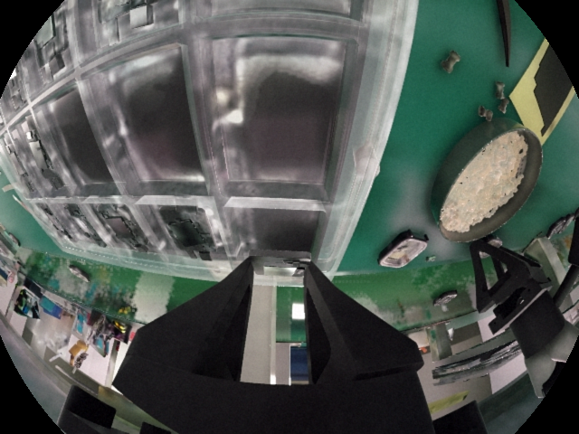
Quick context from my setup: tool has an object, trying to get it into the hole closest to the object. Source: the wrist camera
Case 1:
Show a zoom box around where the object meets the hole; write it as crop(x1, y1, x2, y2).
crop(190, 140, 380, 330)
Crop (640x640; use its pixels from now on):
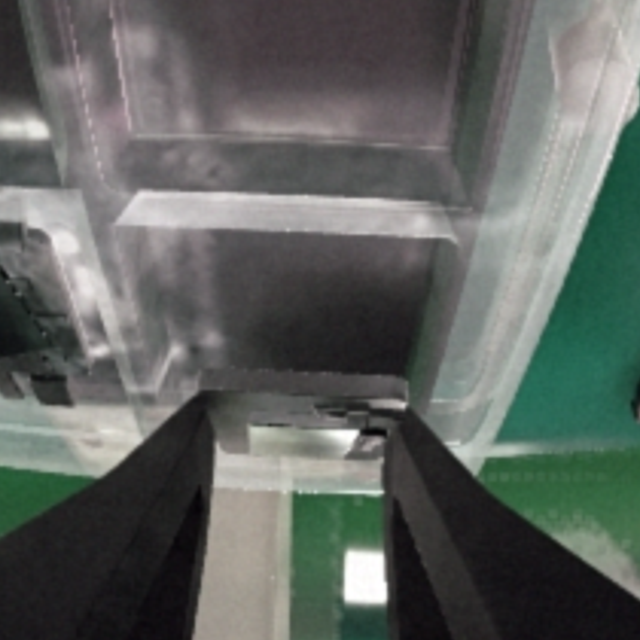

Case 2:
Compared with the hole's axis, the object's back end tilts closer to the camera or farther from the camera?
farther

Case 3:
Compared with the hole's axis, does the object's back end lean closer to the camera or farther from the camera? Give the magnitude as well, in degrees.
farther, 14 degrees

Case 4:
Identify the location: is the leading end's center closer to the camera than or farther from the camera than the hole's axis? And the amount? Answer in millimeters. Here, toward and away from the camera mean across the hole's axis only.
farther, 1.9 mm

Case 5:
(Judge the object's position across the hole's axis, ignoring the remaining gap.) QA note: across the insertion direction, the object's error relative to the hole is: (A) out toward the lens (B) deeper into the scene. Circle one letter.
B

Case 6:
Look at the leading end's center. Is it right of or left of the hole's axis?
right

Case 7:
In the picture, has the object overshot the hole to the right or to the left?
It has overshot to the right.

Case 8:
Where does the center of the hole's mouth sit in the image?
(287, 374)

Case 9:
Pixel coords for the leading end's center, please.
(302, 411)

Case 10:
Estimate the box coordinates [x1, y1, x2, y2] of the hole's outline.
[115, 226, 464, 467]

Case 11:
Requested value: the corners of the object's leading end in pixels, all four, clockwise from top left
(195, 365), (410, 375), (380, 444), (222, 436)

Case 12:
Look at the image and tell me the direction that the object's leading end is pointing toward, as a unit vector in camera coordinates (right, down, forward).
[0.03, -0.88, 0.48]

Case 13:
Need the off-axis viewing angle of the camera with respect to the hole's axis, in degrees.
56 degrees

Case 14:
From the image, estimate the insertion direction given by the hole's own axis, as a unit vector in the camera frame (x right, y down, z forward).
[0.01, -0.73, 0.68]

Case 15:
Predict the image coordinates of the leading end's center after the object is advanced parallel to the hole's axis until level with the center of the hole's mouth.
(303, 381)
